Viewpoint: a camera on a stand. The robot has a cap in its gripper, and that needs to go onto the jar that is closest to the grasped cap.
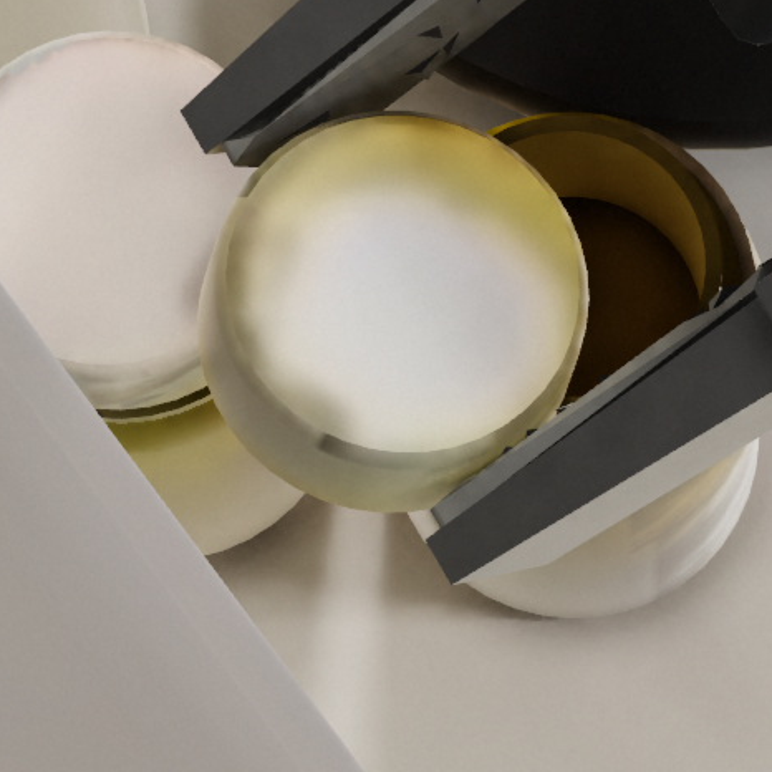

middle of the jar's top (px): (568, 263)
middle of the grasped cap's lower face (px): (384, 336)
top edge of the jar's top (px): (568, 113)
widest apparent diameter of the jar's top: 308 px
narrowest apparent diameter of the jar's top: 297 px
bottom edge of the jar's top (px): (569, 415)
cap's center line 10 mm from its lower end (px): (397, 299)
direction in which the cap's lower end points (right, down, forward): [-0.12, 0.33, 0.94]
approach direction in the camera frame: [0.02, 0.24, 0.97]
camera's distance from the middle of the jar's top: 58.1 cm
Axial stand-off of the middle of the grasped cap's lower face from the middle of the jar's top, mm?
Hard to tell from nearly end-on: roughly 0 to 22 mm. A side view would settle it.
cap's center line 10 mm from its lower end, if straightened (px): (380, 310)
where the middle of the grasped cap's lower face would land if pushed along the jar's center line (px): (387, 358)
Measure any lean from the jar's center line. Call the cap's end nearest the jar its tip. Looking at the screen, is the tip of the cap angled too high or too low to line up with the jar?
Too low
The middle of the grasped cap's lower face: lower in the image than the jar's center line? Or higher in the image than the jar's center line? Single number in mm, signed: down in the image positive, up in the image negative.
8.2
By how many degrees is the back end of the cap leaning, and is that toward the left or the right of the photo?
8°, toward the right.
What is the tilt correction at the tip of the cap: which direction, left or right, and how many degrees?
Right, 8°
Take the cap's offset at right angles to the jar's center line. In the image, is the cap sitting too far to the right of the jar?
No
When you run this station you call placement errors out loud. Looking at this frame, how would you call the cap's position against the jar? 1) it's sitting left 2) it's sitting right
1
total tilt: 10 degrees
